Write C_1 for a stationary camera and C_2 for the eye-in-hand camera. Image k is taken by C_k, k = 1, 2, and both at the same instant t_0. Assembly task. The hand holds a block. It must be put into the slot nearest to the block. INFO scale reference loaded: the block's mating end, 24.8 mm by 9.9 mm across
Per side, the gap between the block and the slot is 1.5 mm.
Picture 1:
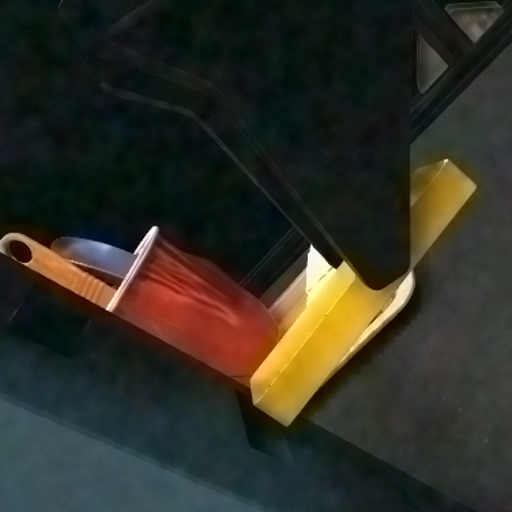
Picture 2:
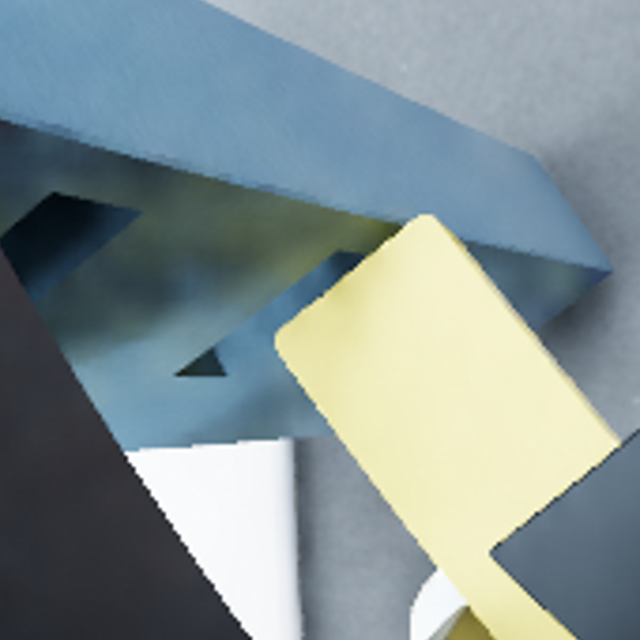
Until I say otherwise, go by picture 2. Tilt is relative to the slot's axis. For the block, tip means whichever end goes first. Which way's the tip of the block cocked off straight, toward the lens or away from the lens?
Toward

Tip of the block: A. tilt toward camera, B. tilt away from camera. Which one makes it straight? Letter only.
B

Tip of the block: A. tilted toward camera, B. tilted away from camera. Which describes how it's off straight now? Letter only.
A

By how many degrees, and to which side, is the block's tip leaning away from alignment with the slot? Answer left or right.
5 degrees, left

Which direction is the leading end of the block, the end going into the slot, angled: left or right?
left

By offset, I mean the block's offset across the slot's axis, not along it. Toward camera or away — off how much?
2.6 mm toward the camera.

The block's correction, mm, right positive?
-10.9 mm

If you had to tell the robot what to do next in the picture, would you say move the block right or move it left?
I'd say move it left.
